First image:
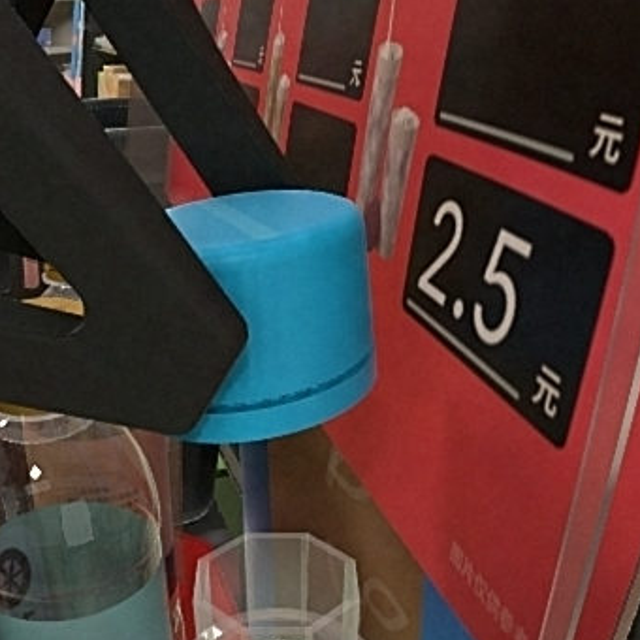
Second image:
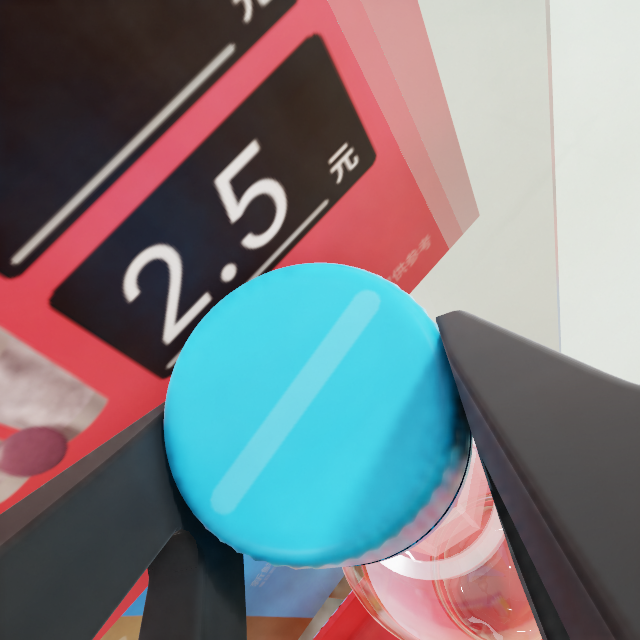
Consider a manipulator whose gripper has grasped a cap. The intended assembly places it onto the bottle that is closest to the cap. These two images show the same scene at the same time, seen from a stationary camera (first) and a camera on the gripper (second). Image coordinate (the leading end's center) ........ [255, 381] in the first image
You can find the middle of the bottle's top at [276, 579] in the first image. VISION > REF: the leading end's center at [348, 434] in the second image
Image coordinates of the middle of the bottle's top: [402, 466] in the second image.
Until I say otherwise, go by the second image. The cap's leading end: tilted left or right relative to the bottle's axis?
left
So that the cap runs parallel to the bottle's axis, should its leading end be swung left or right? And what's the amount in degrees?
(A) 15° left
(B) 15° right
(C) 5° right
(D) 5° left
C
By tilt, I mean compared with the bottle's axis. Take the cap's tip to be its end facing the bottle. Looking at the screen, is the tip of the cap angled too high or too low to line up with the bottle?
Too high
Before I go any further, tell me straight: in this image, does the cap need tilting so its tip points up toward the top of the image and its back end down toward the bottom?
No
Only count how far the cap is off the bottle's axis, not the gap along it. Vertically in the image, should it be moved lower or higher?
Higher
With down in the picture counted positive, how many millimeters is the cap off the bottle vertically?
3.0 mm
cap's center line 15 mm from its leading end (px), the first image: [239, 263]
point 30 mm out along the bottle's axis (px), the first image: [277, 379]
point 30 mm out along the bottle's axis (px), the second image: [344, 409]
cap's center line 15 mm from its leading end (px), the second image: [313, 410]
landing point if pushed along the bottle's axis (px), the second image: [404, 485]
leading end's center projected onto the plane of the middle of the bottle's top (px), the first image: [257, 574]
